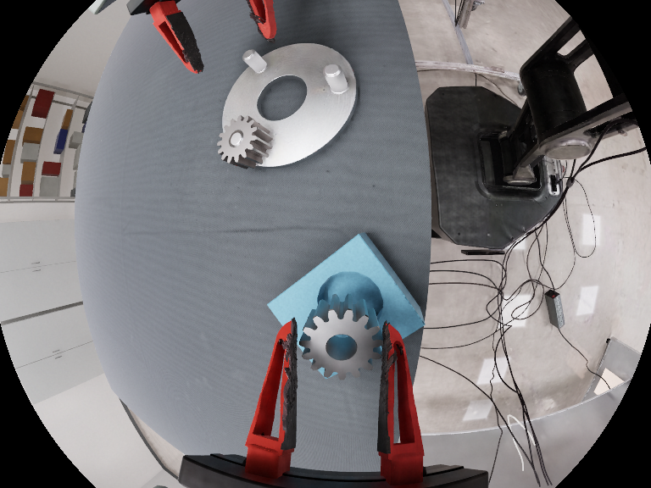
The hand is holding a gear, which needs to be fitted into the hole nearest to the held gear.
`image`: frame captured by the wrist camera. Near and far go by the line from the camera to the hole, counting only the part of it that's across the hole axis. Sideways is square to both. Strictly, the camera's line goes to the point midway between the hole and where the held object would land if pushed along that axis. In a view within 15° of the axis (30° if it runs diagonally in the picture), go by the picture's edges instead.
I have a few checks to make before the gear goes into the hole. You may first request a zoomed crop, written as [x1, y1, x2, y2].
[250, 220, 410, 380]
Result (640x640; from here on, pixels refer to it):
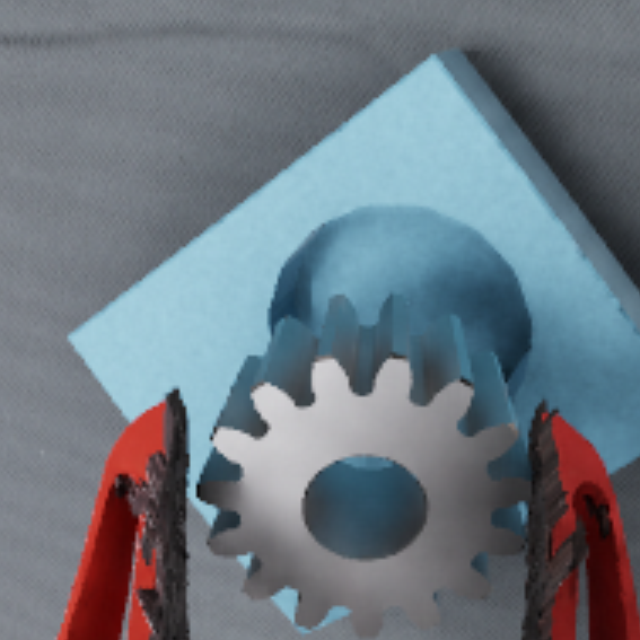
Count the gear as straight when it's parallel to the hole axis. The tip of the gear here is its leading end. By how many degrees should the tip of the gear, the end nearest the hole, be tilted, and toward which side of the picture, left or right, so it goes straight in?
10° to the right
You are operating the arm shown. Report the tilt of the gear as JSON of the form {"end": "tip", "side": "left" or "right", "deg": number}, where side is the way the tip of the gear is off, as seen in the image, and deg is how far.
{"end": "tip", "side": "left", "deg": 10}
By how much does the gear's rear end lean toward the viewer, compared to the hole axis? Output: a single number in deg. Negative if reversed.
+4
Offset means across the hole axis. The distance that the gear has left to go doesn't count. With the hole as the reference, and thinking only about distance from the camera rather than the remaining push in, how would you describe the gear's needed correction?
Closer to the camera
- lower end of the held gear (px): (370, 424)
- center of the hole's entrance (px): (397, 335)
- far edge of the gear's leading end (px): (312, 531)
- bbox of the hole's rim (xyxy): [268, 205, 530, 453]
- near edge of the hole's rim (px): (456, 218)
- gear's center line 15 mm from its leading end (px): (367, 470)
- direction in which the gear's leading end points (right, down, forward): [0.10, -0.08, 0.99]
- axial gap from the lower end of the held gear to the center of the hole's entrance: 17.5 mm
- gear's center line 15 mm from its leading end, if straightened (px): (347, 469)
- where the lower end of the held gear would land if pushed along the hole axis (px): (392, 381)
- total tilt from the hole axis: 11°
